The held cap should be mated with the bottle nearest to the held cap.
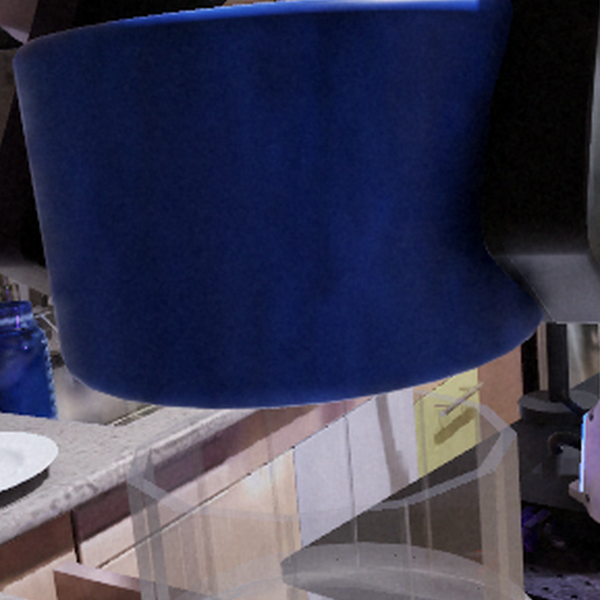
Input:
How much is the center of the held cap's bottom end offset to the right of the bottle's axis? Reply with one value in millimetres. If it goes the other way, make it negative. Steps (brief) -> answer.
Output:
Leading end at [306, 331], bottle at [321, 440]
Gap along the axis ≈ 11.1 mm
Pushed straight on, it lands at [316, 449]
Its miss has a component of 5.1 px left
Scale that way ≈ 10.71 px/mm
Offset = 5.1 / 10.71 = 0.5 mm
So: -0.5
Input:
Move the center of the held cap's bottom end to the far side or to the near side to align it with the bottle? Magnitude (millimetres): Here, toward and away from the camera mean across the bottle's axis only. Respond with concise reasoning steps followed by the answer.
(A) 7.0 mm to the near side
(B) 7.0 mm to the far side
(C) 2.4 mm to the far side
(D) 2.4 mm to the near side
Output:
Leading end at [306, 331], bottle at [321, 440]
Gap along the axis ≈ 11.1 mm
Pushed straight on, it lands at [316, 449]
Its miss has a component of 8.6 px to the near side
Scale that way ≈ 3.53 px/mm
Offset = 8.6 / 3.53 = 2.4 mm
So: C
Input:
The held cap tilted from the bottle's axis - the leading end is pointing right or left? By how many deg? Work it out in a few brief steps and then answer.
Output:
Leading end at [306, 331]
20 mm back along its center line: [282, 103]
If it were straight, that would be at [286, 103]
The difference has a component of 3.8 px left
At about 11.75 px/mm, that's 3.8 / 11.75 = 0.3 mm
Its back end leans asin(0.3 / 20) = 1° that way, so its leading end points right
So: right, 1 degree
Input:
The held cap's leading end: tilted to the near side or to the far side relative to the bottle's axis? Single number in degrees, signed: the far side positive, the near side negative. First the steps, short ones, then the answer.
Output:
If it were straight, the held cap would be seen about 78° from end-on
It's seen about 75° from end-on
Its back end leans 78 - 75 = 3° to the near side, so its leading end points to the far side
So: 3
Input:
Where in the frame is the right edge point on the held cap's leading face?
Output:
[537, 307]
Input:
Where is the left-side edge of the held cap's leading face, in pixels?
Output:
[71, 355]
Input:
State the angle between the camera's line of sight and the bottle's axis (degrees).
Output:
71 degrees
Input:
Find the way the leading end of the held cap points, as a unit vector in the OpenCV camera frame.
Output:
[0.09, 0.97, 0.23]
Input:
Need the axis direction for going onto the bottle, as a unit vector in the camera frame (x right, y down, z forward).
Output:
[0.08, 0.98, 0.18]
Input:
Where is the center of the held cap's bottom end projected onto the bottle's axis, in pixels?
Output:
[311, 325]
